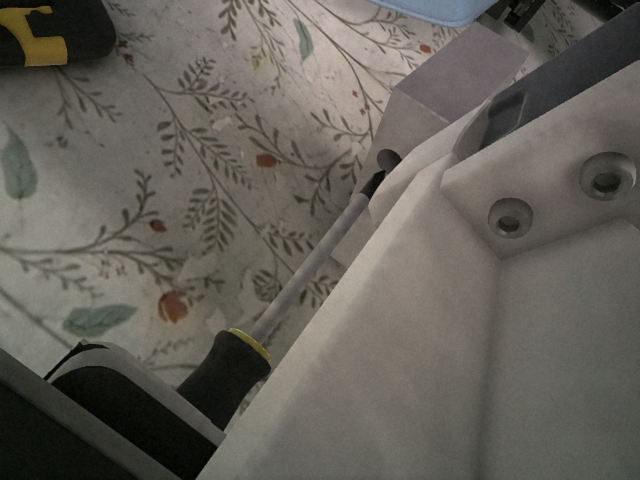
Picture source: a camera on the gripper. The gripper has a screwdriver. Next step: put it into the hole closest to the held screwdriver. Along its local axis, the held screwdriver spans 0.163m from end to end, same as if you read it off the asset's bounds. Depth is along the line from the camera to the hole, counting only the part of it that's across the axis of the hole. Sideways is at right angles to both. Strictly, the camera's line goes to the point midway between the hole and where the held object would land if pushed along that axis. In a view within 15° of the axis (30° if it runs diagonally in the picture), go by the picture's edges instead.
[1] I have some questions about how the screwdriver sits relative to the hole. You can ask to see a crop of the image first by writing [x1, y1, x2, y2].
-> [320, 110, 430, 220]
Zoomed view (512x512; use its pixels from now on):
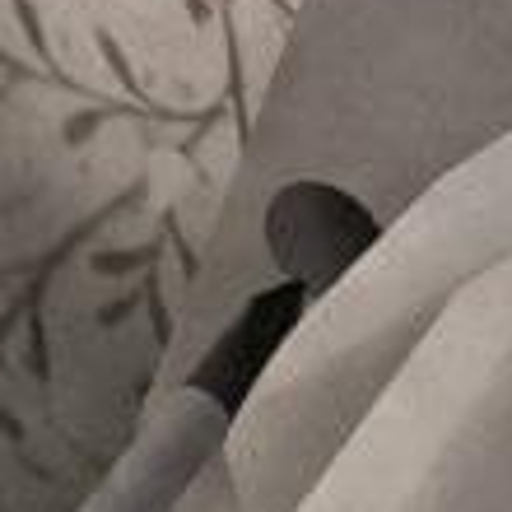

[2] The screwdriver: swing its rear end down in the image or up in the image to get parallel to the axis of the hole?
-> Up

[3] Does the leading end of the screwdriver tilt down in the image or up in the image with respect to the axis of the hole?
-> Up

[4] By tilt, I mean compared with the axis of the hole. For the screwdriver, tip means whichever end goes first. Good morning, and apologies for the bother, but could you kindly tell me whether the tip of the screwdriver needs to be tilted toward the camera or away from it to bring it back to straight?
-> Away

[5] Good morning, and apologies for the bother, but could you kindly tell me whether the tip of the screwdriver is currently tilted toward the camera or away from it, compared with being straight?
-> Toward

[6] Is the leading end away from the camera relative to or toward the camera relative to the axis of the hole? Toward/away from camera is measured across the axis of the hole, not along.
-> Away

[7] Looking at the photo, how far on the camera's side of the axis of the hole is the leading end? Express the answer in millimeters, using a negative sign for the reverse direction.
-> -4.0

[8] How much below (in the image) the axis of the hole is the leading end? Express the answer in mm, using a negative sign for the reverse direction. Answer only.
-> 0.9
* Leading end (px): (300, 284)
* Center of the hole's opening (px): (325, 243)
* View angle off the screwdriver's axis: 54 deg
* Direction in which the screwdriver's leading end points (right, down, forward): [0.56, -0.71, 0.42]
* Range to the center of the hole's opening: 16.9 cm

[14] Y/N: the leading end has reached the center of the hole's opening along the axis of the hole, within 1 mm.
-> Yes
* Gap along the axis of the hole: 0.9 mm
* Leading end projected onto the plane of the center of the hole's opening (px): (306, 278)
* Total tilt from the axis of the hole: 10 deg
